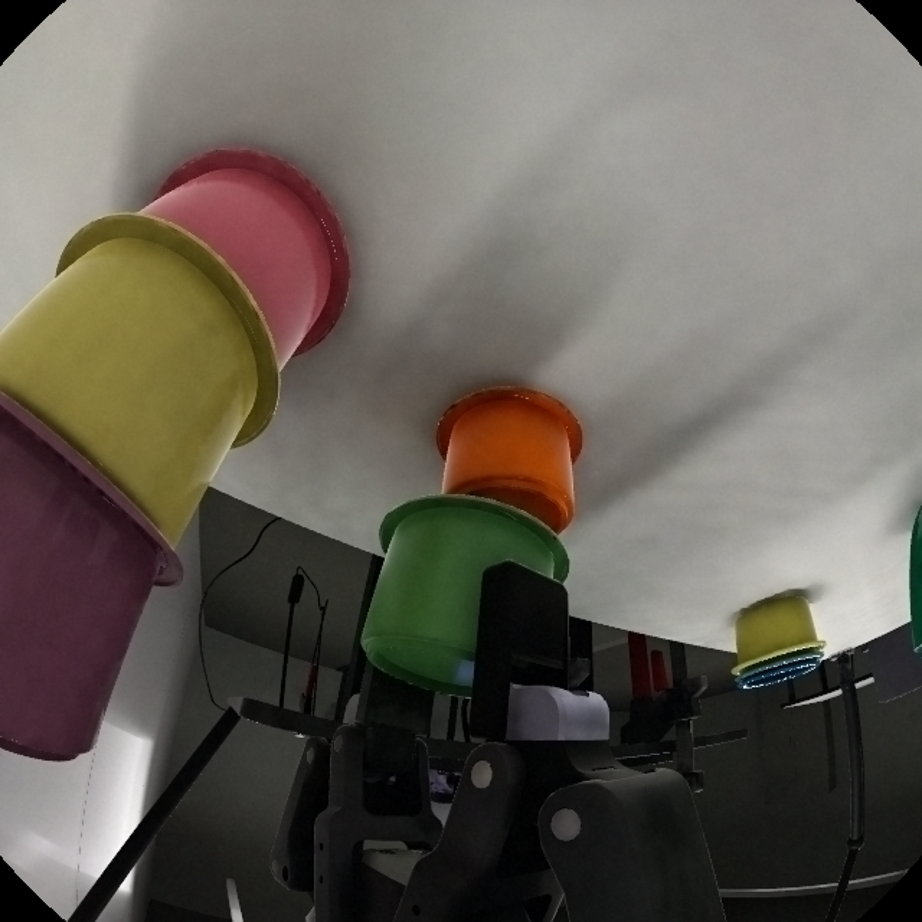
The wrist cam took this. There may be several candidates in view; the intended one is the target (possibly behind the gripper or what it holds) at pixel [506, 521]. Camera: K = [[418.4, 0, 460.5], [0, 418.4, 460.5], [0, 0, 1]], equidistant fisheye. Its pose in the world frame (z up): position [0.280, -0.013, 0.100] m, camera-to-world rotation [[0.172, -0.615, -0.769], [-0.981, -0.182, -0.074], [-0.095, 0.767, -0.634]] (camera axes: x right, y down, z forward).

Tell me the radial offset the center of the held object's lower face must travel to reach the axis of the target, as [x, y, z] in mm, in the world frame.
[1.1, -9.2, 0.0]
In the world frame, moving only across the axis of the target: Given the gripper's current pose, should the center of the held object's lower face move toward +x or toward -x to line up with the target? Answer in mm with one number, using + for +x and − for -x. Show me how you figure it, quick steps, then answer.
Move to the right ≈ 9.3 mm, along [0.20, -0.98, 0.00]
Move further from the camera ≈ 0.7 mm, along [-0.98, -0.20, 0.00]
x: 9.3 × 0.2 + 0.7 × -0.98 = 1.2 mm
Final answer: 1.2
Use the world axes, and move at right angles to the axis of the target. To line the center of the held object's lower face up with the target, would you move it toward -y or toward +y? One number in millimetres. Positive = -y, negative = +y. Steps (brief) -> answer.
Move to the right ≈ 9.3 mm, along [0.20, -0.98, 0.00]
Move further from the camera ≈ 0.7 mm, along [-0.98, -0.20, 0.00]
y: 9.3 × -0.98 + 0.7 × -0.2 = -9.3 mm
Final answer: 9.3
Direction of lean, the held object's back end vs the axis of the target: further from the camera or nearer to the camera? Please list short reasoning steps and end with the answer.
If it were straight, the held object would be seen about 63° from end-on
It's seen about 59° from end-on
Its back end leans 63 - 59 = 4° nearer to the camera, so its leading end points further from the camera
Final answer: nearer
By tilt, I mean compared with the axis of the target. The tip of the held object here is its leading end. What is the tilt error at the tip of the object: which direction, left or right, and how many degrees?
Right, 7°
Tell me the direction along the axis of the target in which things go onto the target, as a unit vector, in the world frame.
[0.00, 0.00, -1.00]
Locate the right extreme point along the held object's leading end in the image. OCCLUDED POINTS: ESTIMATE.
x=568, y=568
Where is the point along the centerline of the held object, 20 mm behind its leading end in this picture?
x=458, y=617
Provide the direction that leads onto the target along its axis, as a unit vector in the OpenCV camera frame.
[0.09, -0.77, 0.63]
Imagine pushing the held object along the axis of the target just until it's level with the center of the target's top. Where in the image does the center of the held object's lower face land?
x=476, y=518
